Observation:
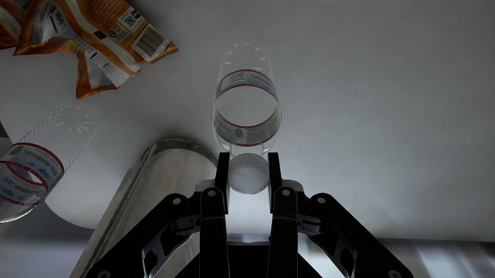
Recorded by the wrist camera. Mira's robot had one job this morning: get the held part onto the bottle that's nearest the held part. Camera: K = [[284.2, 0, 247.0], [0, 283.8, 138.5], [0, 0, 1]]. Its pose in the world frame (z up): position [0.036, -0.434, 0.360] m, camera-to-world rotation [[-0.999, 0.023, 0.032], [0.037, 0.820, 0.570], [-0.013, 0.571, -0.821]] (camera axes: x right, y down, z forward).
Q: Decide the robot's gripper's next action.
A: Move the held part 1.5 mm left and 6.9 mm farther from the camera. Then guide it straight on.

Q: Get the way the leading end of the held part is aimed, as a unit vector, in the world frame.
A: [0.00, 0.00, -1.00]

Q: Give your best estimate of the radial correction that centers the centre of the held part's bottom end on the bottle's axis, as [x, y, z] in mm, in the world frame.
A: [1.9, 6.8, 0.0]
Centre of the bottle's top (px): [246, 158]
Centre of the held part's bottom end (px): [248, 169]
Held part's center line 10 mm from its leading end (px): [248, 179]
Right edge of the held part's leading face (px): [269, 169]
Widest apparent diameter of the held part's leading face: 42 px
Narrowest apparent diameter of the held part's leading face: 32 px
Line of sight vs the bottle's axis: 39°
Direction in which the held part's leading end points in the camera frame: [0.01, -0.57, 0.82]
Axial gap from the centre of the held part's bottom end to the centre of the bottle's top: 20.2 mm
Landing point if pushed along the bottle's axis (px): [248, 151]
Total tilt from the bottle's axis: 0°
